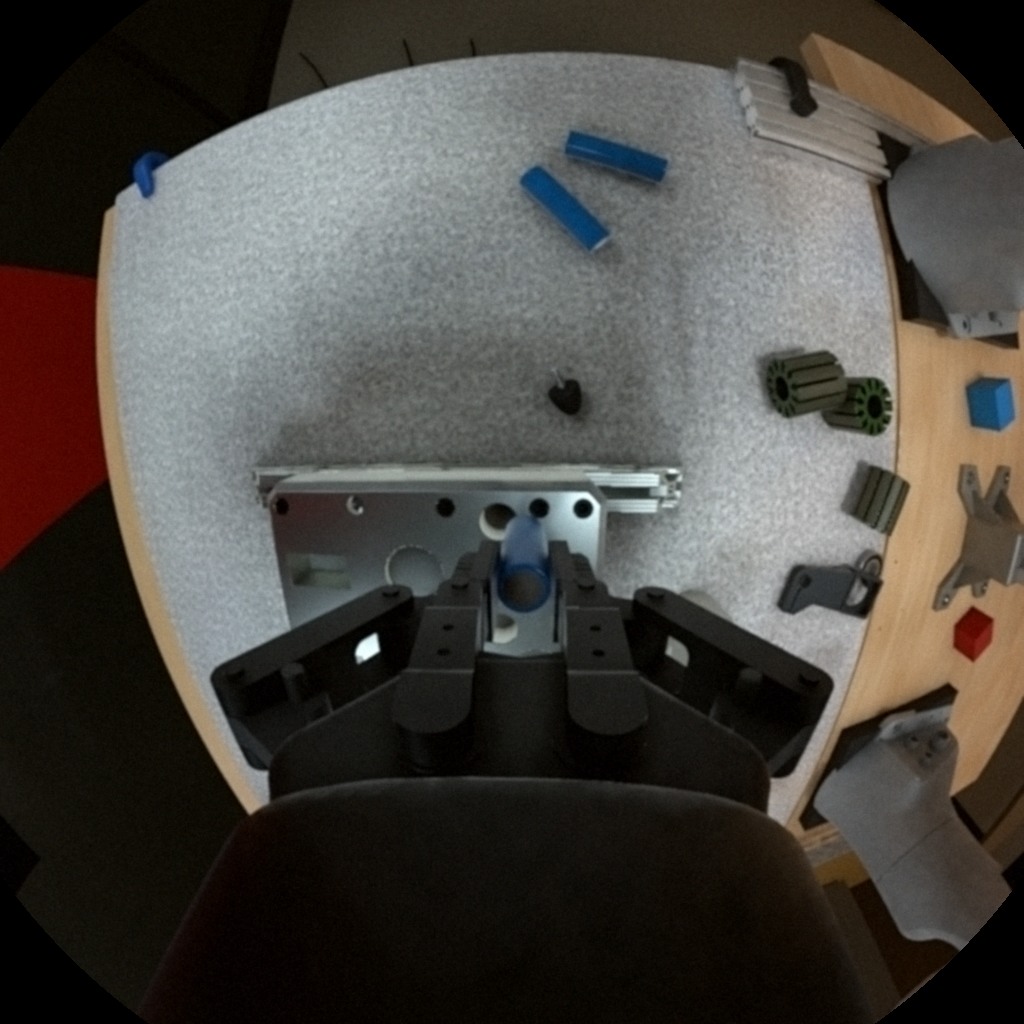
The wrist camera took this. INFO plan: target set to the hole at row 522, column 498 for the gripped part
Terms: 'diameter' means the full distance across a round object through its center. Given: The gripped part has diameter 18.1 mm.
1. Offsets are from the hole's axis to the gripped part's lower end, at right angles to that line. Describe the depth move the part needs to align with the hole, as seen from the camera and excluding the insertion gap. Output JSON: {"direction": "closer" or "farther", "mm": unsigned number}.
{"direction": "closer", "mm": 1}
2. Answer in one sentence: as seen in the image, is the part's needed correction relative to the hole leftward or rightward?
Its needed correction is leftward.
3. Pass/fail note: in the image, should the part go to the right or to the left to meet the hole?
To the left
